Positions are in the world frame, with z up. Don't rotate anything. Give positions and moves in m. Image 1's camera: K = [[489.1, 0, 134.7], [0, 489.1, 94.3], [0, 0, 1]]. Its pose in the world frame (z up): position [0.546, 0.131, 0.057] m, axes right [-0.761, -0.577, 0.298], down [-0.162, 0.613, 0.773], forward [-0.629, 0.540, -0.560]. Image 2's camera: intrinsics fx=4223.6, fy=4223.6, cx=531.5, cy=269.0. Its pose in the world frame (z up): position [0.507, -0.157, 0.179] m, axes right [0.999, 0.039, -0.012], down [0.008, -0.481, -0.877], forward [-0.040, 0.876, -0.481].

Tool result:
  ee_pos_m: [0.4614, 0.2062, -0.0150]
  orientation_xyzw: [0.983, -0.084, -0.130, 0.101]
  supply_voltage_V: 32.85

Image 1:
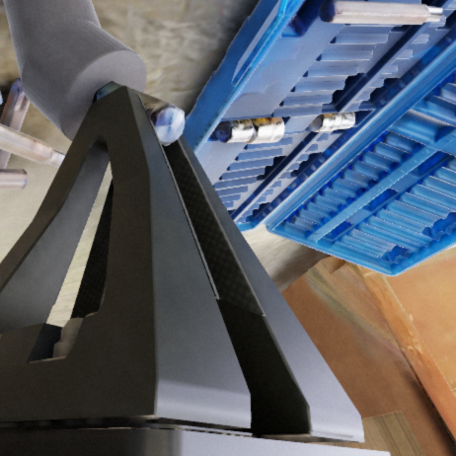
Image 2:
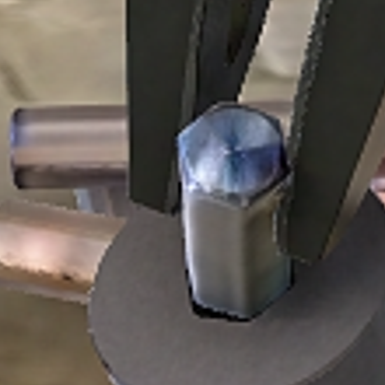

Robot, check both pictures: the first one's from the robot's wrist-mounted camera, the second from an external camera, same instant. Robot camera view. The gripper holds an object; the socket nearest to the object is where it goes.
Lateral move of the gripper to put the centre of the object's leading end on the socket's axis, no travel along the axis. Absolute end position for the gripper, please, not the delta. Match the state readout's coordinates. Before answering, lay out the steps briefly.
Now at [0.4614, 0.2062, -0.0150]
Move by [-0.0004, 0.0008, 0.0002]
x: 0.4614 - 0.0004 = 0.4610
y: 0.2062 + 0.0008 = 0.2070
z: -0.0150 + 0.0002 = -0.0148
So: [0.4610, 0.2070, -0.0148]
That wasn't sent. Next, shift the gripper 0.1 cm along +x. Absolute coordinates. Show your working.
Now at [0.4614, 0.2062, -0.0150]
Move by [0.0010, 0.0000, 0.0000]
x: 0.4614 + 0.0010 = 0.4624
y: 0.2062 + 0.0000 = 0.2062
z: -0.0150 + 0.0000 = -0.0150
So: [0.4624, 0.2062, -0.0150]
